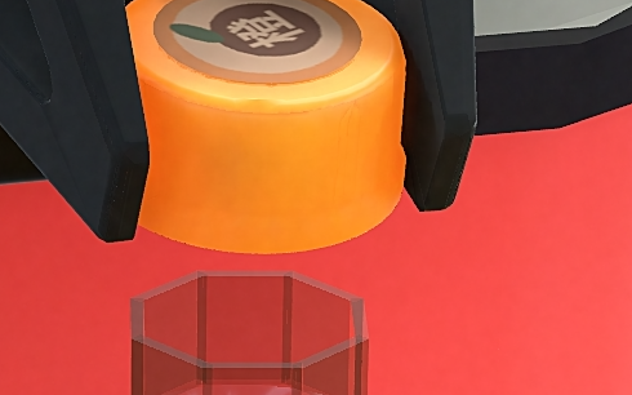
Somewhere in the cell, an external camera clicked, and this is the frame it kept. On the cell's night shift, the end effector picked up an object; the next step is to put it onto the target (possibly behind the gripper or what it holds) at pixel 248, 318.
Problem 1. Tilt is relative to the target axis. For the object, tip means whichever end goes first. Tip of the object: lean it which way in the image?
Right
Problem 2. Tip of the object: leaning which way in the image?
Left
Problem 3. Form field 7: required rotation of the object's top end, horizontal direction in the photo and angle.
Left, 2°
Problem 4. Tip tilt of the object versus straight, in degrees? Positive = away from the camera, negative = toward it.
+7°
